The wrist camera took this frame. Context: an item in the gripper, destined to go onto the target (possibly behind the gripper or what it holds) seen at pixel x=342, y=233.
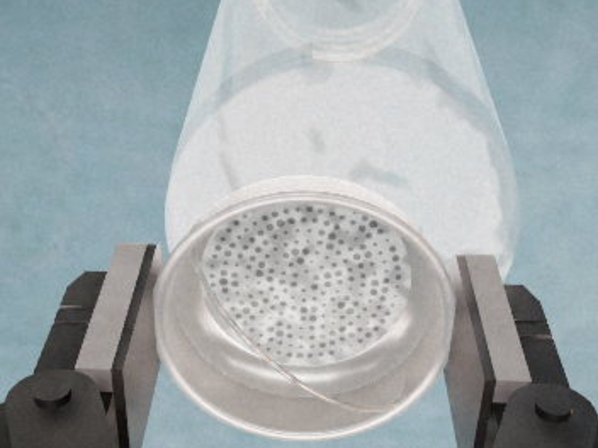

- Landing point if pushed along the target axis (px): [306, 252]
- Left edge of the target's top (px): [163, 230]
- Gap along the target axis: 9.6 mm
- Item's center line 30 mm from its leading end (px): [303, 384]
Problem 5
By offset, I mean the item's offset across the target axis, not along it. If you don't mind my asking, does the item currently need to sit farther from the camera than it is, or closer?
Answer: closer
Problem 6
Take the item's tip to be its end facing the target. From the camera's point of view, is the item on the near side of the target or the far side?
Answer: The far side.
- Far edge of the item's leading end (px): [305, 372]
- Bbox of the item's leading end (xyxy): [188, 175, 422, 371]
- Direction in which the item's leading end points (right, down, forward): [-0.01, -0.57, 0.82]
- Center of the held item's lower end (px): [305, 280]
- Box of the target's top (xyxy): [164, 61, 520, 373]
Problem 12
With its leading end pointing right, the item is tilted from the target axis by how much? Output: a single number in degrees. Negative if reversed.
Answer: -1
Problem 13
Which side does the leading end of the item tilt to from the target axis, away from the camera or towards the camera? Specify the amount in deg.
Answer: 0 deg
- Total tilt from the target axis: 1 deg
